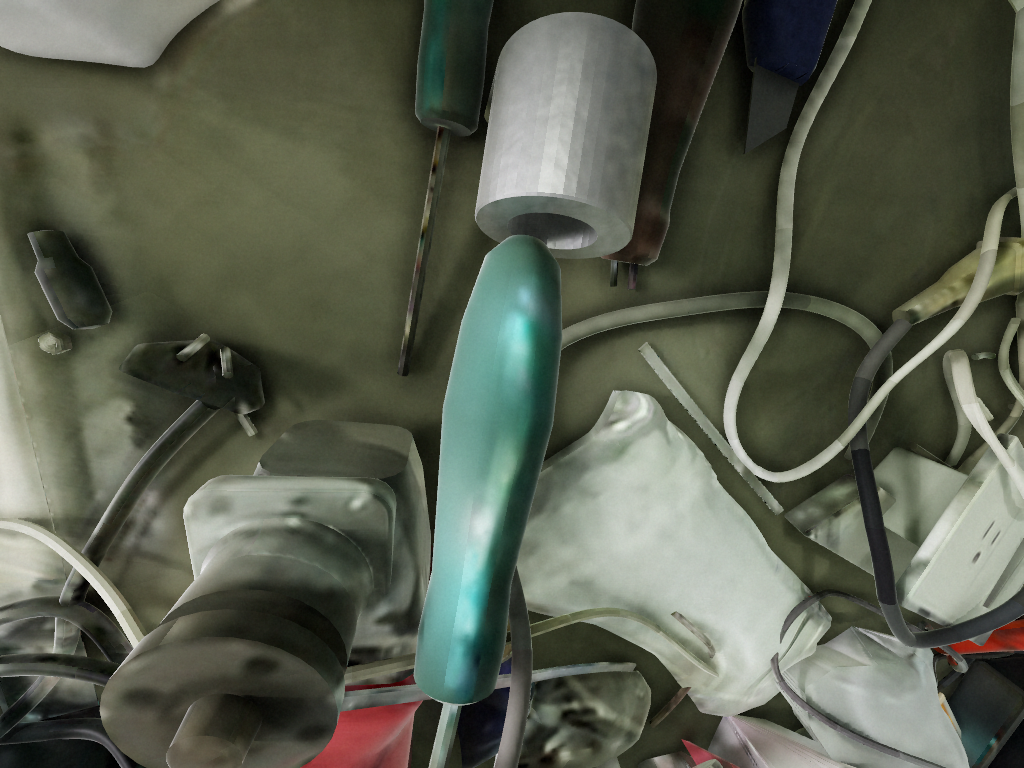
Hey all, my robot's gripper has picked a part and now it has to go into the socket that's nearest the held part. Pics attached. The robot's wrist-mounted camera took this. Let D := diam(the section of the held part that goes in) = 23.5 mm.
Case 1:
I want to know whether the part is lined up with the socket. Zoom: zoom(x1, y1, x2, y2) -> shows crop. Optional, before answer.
zoom(330, 110, 710, 490)
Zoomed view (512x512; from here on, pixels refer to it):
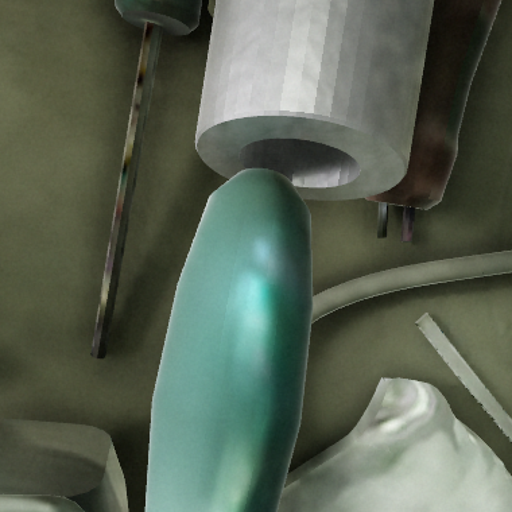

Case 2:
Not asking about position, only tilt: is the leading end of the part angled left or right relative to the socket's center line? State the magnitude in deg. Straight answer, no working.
right, 1 degree

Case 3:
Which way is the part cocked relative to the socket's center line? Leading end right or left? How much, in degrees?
right, 1 degree

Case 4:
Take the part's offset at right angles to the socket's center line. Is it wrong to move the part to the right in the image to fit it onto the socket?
No

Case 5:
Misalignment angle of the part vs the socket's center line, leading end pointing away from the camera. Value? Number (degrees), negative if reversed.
10

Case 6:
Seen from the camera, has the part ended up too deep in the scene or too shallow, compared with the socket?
Too deep

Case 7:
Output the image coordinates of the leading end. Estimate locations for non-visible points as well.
x=267, y=178

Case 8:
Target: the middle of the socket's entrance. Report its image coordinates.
x=298, y=165

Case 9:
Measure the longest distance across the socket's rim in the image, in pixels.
122 px

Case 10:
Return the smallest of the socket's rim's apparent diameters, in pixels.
47 px

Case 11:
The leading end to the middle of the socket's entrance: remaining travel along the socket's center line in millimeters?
1.4 mm

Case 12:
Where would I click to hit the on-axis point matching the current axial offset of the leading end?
x=297, y=172

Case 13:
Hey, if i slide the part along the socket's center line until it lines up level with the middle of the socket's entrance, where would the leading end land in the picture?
x=268, y=171
